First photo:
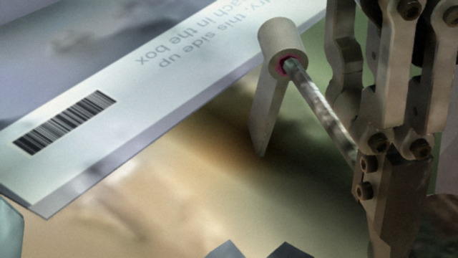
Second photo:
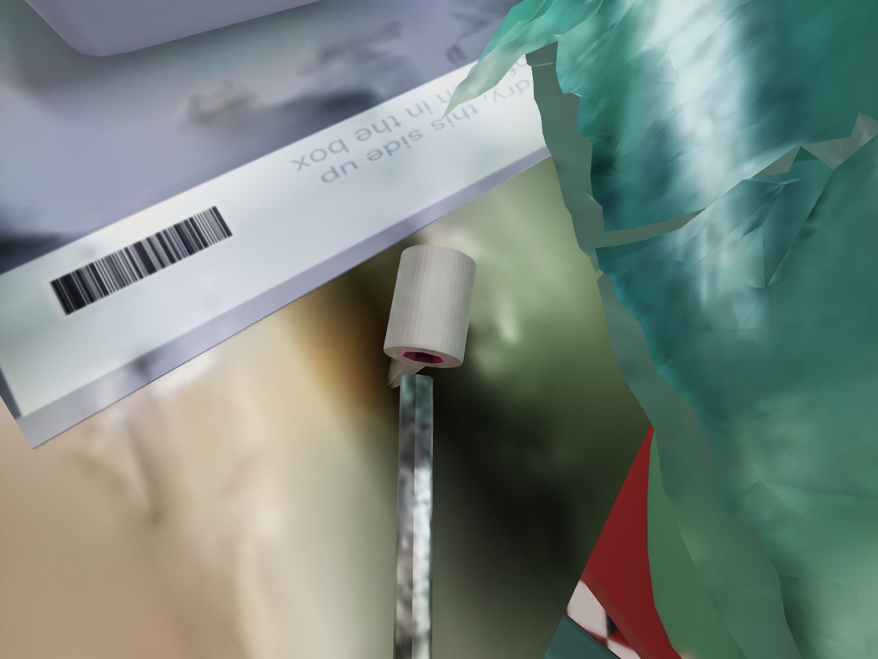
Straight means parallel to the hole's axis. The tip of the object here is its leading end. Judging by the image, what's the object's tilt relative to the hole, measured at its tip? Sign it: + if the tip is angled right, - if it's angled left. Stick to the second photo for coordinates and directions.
-8°
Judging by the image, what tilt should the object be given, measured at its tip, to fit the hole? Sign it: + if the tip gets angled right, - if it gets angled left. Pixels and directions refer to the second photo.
8°
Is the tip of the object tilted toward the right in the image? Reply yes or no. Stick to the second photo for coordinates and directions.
no
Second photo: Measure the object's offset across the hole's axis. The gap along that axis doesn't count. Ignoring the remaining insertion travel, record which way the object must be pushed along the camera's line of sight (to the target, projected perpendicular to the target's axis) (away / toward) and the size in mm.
Away, 4 mm
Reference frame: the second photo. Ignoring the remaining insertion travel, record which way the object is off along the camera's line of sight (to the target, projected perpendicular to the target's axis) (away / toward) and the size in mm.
Toward, 4 mm
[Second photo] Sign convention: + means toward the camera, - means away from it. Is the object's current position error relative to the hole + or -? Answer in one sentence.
The error is +.
